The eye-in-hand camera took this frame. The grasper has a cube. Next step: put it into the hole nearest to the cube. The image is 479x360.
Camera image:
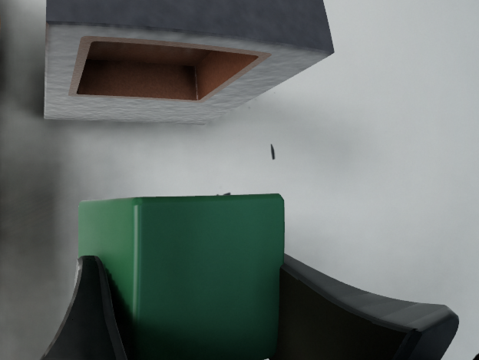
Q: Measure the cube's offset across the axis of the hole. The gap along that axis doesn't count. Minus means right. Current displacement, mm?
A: -4.6 mm
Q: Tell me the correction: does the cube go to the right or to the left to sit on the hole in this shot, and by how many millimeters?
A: To the left, 4.6 millimeters
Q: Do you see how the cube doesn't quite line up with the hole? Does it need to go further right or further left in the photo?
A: It needs to go further left.
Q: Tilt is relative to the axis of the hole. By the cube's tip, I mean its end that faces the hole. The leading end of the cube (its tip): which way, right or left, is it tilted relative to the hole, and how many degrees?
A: Left, 2°
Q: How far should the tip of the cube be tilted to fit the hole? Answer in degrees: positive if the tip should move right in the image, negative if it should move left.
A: +2°
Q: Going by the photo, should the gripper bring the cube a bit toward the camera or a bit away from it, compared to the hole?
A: A bit away from the camera, 5.5 mm.
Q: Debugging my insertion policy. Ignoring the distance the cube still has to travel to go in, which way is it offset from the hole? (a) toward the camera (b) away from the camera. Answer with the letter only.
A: a
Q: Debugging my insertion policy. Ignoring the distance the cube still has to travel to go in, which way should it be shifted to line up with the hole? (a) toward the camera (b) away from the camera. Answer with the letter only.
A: b
